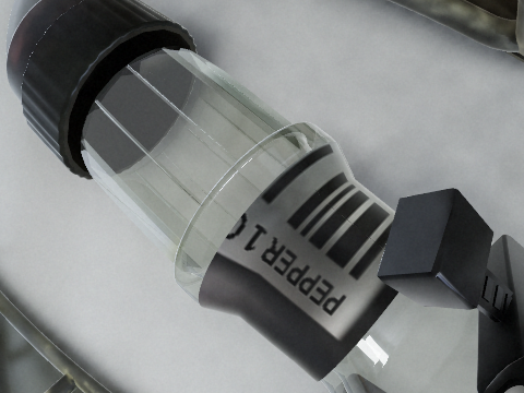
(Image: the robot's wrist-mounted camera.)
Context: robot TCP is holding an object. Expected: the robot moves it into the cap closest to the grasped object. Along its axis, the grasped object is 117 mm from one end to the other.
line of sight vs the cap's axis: 52.3°
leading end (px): (145, 114)
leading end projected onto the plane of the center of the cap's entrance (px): (133, 105)
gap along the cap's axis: 4.7 mm
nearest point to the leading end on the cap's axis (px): (146, 114)
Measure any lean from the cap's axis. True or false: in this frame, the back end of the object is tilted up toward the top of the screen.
False
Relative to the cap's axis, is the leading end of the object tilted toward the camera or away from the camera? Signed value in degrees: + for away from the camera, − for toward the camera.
0.6
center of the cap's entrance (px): (134, 105)
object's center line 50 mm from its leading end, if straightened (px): (310, 242)
